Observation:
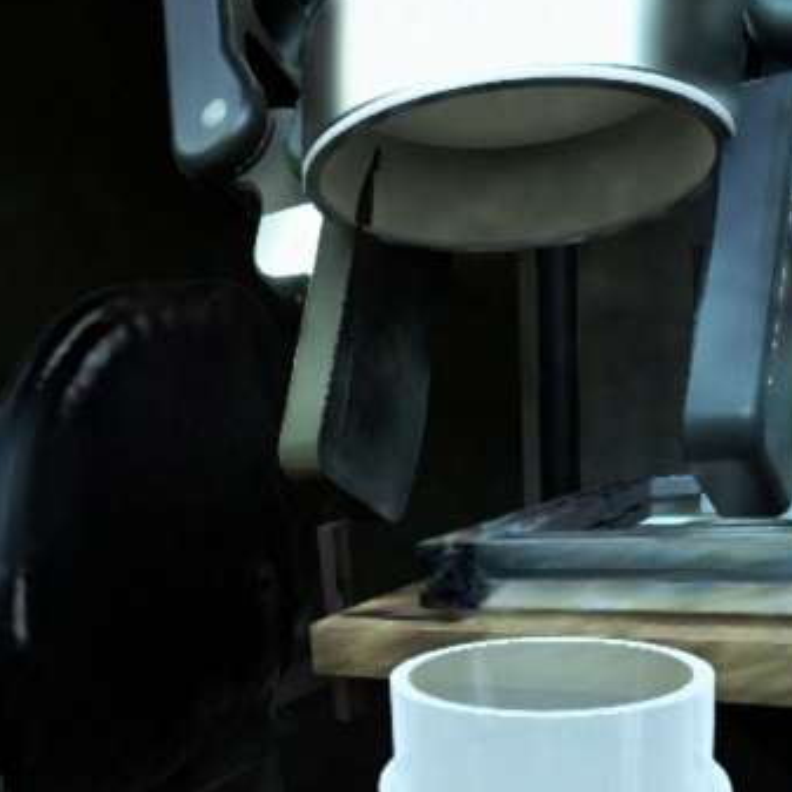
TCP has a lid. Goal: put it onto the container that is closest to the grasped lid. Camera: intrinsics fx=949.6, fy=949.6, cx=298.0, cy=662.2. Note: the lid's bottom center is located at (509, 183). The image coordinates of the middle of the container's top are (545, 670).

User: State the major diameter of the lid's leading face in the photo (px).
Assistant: 438
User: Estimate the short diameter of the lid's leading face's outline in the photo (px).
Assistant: 174
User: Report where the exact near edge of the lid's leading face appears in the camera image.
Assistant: (505, 77)
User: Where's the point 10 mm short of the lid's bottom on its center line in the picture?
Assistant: (511, 83)
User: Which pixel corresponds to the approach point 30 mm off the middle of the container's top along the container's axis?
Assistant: (540, 420)
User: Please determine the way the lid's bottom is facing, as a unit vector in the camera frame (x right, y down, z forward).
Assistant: [0.00, 1.00, 0.09]
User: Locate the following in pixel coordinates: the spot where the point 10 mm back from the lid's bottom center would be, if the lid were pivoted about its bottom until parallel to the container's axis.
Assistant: (506, 78)
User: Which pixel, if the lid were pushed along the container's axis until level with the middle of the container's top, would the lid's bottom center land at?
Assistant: (522, 682)
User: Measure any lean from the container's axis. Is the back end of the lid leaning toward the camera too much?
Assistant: No
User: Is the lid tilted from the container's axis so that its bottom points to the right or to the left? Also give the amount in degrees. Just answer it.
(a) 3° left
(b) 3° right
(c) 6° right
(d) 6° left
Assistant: a
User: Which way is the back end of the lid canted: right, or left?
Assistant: It's canted right.
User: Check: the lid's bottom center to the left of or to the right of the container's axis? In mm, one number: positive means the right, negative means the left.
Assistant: -3
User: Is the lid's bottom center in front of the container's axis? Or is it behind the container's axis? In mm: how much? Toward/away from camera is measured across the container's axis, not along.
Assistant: 6 mm in front
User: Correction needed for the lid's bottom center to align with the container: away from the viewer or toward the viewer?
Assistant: Away
